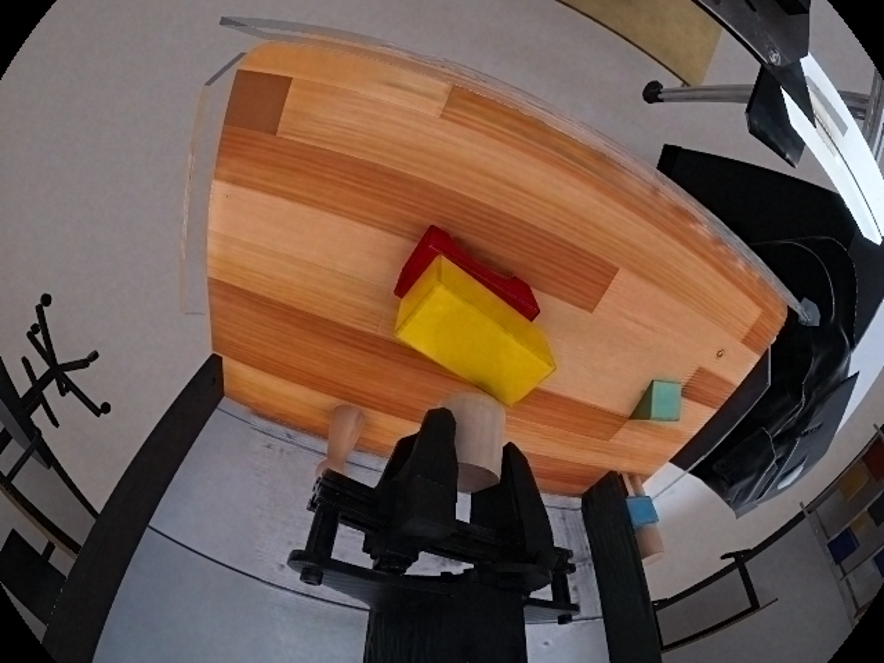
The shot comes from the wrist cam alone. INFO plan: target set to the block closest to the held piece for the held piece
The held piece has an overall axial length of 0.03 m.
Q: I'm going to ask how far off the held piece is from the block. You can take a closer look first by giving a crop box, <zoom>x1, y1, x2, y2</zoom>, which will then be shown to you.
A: <zoom>350, 230, 650, 530</zoom>
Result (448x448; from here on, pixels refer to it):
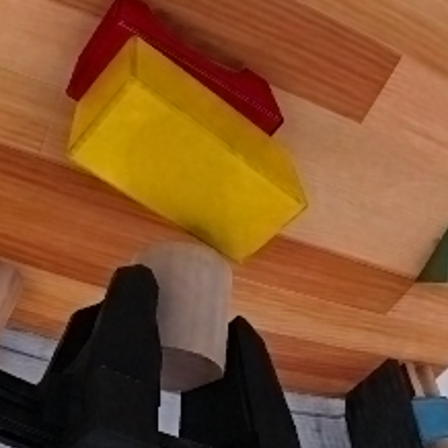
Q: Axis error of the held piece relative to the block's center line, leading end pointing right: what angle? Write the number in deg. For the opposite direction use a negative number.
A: 8.9
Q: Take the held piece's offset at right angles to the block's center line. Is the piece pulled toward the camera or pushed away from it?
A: pushed
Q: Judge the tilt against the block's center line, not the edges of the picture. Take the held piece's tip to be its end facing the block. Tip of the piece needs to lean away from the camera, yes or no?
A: Yes
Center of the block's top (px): (193, 184)
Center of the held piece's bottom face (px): (180, 272)
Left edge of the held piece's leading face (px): (130, 268)
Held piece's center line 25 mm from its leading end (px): (168, 353)
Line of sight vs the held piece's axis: 56.5 degrees
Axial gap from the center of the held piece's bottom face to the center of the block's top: 4.3 mm
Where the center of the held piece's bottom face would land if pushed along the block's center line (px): (180, 261)
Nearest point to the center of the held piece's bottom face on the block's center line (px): (194, 194)
